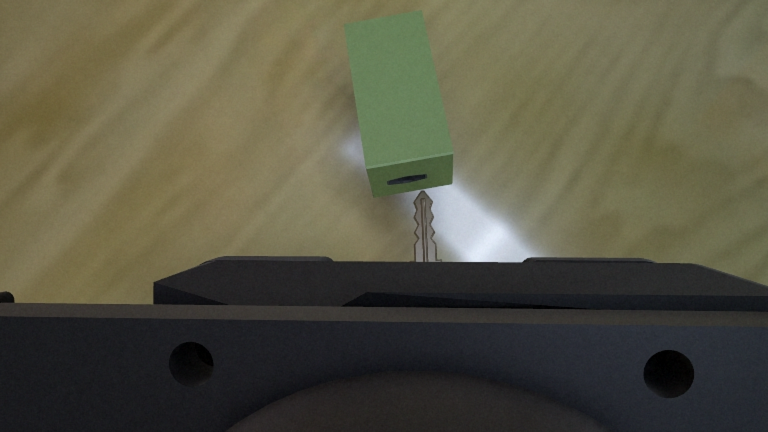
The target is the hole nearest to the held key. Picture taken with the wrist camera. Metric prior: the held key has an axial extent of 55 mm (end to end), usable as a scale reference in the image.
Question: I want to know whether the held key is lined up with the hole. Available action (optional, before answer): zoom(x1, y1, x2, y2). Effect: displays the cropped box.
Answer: zoom(350, 160, 490, 300)
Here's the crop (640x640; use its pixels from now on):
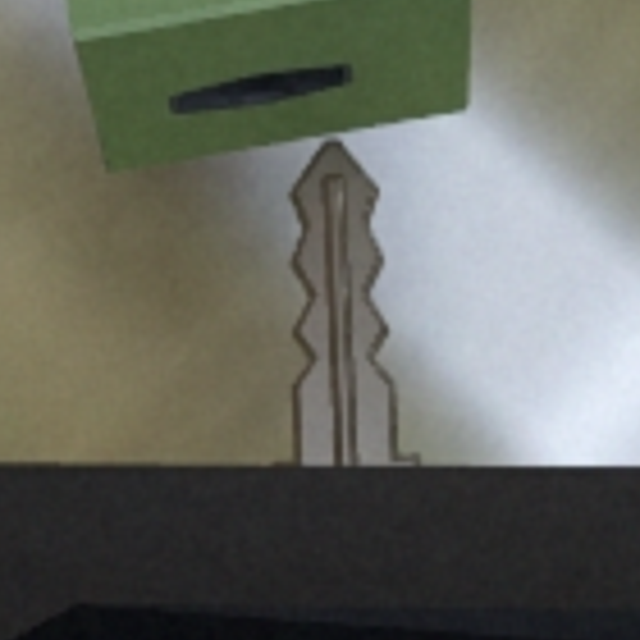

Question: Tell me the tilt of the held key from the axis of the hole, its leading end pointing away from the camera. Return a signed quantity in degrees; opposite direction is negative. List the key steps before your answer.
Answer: If it were straight, the held key would be seen about 64° from end-on
It's seen about 72° from end-on
Its back end leans 72 - 64 = 8° away from the camera, so its leading end points towards the camera
Final answer: -8

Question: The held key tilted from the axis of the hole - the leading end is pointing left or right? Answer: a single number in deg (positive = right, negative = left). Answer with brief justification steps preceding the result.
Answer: Leading end at (331, 141)
10 mm back along its center line: (339, 315)
If it were straight, that would be at (363, 305)
The difference has a component of 25.0 px left
At about 18.42 px/mm, that's 25.0 / 18.42 = 1.4 mm
Its back end leans asin(1.4 / 10) = 8° that way, so its leading end points right
Final answer: +8

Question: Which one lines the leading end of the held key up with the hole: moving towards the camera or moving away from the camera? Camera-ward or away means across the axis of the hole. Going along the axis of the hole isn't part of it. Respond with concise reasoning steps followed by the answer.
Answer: Leading end at (331, 141), hole at (261, 89)
Gap along the axis ≈ 2.6 mm
Pushed straight in, it lands at (323, 100)
Its miss has a component of 22.9 px away from the camera
Scale that way ≈ 8.11 px/mm
Offset = 22.9 / 8.11 = 2.8 mm
Final answer: towards

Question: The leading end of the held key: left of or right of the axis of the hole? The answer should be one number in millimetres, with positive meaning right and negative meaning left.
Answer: +3.3

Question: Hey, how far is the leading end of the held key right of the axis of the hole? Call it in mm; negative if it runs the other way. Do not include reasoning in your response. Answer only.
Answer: +3.3
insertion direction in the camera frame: [-0.15, -0.90, 0.41]
